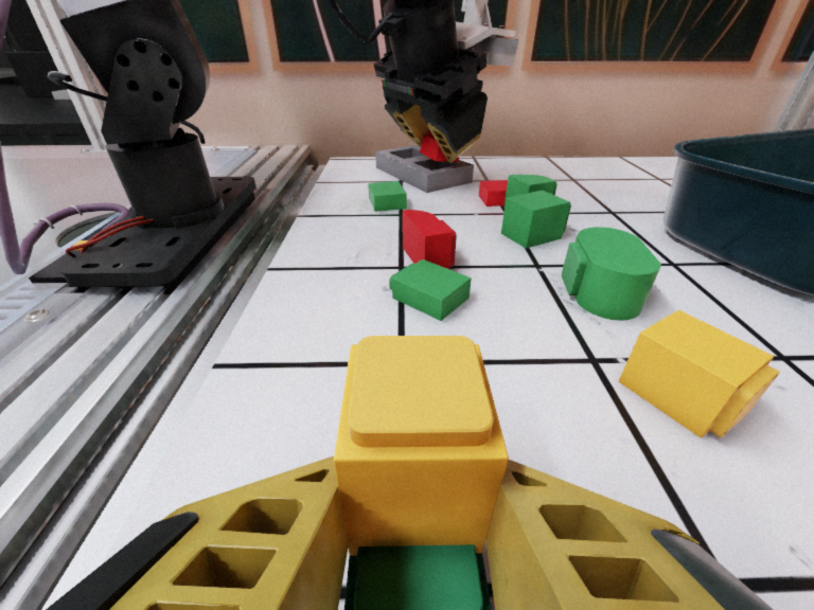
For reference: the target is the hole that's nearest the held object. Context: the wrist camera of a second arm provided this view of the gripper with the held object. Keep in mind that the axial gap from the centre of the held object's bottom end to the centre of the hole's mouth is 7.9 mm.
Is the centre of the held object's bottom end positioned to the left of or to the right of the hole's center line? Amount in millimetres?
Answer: Right, 3.5 mm
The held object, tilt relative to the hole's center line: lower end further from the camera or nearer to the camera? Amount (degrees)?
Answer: Nearer, 2°
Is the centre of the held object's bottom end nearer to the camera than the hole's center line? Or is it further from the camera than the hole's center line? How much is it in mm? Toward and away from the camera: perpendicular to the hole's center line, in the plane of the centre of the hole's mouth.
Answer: Unclear from this view: somewhere between 13.0 mm nearer and 5.0 mm further. A closer look or another angle would help.
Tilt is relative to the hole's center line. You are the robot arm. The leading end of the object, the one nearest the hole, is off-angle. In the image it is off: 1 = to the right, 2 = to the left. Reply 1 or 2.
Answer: 2
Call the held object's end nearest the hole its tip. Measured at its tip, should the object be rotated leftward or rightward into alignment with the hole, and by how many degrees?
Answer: Rightward, 10°
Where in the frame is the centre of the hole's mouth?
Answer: (435, 163)
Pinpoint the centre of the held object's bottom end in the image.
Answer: (438, 157)
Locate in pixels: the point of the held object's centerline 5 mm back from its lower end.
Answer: (439, 152)
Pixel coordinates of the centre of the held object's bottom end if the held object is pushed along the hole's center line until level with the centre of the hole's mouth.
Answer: (438, 164)
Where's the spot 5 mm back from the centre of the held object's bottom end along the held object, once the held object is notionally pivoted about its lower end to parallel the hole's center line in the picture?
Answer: (439, 152)
